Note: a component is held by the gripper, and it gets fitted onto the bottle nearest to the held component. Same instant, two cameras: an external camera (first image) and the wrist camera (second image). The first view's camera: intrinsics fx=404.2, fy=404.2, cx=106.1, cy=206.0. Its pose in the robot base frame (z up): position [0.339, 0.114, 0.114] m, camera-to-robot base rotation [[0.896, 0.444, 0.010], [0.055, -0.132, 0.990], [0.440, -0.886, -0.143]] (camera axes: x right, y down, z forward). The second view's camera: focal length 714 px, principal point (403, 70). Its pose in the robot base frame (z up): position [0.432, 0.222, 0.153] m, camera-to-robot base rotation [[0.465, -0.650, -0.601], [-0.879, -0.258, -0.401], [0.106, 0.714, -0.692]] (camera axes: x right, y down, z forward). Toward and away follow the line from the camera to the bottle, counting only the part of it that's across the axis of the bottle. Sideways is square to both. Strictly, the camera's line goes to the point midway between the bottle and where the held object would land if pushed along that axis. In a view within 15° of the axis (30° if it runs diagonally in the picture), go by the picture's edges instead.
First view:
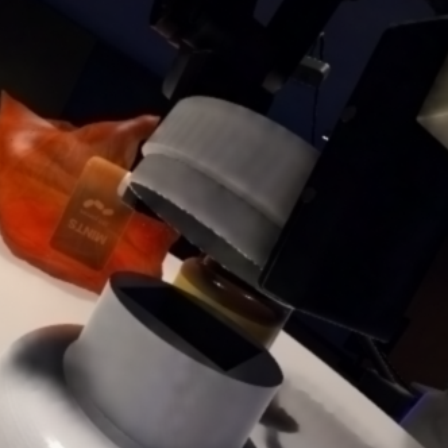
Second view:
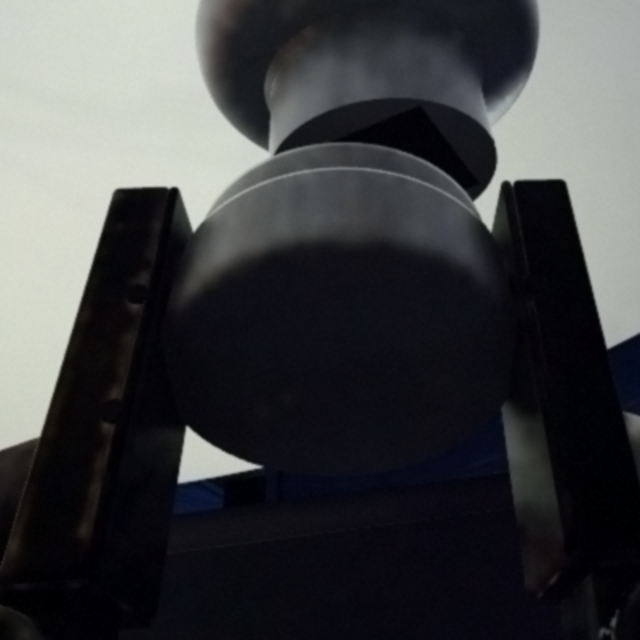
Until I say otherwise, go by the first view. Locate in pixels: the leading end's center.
(205, 242)

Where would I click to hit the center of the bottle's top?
(192, 319)

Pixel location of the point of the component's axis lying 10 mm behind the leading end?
(239, 198)

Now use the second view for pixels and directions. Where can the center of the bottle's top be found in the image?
(384, 174)

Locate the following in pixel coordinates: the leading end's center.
(344, 257)

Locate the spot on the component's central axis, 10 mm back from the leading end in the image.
(343, 321)

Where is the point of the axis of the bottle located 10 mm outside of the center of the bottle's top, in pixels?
(391, 237)

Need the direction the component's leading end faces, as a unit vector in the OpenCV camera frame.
[-0.06, -0.51, 0.86]

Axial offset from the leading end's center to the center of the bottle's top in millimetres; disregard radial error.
12.3 mm

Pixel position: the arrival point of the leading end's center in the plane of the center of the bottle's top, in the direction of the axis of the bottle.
(340, 178)

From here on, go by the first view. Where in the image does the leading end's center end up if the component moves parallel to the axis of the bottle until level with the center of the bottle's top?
(173, 300)

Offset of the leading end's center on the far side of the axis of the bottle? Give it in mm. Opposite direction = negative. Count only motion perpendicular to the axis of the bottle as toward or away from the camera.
4.3

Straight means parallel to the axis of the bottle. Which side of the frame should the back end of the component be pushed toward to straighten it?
Left

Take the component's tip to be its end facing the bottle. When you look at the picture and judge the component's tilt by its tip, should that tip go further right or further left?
The tip should go further right.

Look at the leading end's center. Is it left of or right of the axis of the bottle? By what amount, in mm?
4.4 mm left

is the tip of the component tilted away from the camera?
no

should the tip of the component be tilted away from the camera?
yes
